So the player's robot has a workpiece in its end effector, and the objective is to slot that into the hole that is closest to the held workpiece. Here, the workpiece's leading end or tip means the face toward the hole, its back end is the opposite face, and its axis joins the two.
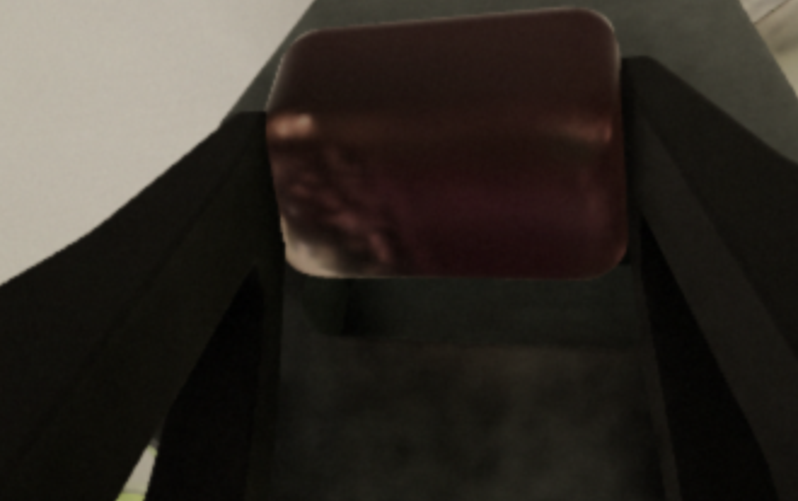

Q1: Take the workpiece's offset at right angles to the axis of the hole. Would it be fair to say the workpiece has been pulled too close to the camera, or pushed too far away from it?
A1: pushed

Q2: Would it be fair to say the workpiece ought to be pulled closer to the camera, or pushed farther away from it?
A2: pulled

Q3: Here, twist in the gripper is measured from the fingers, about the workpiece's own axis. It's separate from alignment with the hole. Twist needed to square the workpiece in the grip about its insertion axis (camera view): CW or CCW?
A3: CCW

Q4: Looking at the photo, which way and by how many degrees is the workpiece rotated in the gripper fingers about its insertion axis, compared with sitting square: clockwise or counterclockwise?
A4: clockwise, 9°

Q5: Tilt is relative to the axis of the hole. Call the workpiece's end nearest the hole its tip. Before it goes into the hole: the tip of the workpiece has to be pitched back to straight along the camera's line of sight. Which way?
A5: Away from the lens

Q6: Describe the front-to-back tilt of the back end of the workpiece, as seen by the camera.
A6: Leaning away from the camera
